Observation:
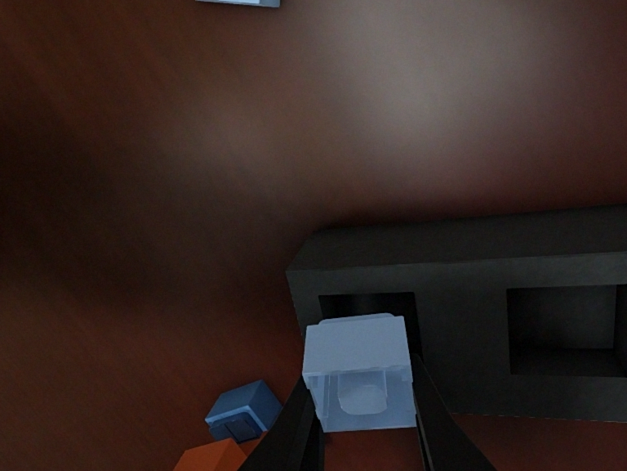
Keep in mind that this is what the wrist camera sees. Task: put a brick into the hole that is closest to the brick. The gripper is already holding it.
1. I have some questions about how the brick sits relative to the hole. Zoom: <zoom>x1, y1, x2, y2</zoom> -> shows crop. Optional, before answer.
<zoom>250, 240, 460, 450</zoom>
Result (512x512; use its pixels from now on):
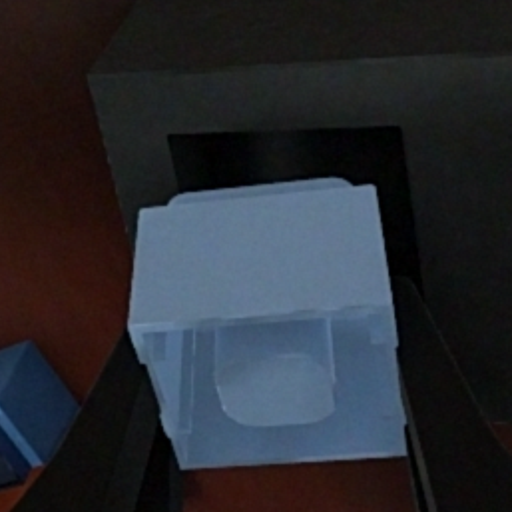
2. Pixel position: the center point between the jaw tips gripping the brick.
(277, 313)
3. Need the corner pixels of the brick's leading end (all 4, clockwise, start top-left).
(163, 192), (353, 172), (371, 297), (198, 312)
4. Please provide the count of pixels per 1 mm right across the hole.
6.9
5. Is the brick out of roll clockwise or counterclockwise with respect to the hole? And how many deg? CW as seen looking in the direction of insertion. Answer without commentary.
2° clockwise
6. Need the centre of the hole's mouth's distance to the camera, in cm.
16.1 cm
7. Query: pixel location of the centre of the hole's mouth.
(297, 229)
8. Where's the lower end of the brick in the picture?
(271, 246)
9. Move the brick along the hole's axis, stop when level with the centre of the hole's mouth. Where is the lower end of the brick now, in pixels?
(276, 227)
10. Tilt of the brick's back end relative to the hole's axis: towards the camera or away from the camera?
away
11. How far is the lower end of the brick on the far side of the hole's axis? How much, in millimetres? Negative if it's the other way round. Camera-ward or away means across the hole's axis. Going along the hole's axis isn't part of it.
0.9
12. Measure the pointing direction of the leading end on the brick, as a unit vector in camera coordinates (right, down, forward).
[0.06, -0.58, 0.81]
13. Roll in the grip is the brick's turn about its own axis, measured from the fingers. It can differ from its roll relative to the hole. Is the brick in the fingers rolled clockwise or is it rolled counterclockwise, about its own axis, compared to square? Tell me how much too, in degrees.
1° counterclockwise
